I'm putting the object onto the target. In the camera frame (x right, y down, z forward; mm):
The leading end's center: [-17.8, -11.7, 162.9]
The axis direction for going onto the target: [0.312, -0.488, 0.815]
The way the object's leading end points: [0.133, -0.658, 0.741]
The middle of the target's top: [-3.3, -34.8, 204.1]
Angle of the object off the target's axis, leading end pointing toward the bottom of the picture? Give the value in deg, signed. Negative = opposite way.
-11
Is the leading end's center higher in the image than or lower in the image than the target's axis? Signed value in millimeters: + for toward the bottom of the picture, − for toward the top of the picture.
-1.4
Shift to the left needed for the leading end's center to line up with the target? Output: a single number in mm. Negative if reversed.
1.0
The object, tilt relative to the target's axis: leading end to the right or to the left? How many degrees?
10° left
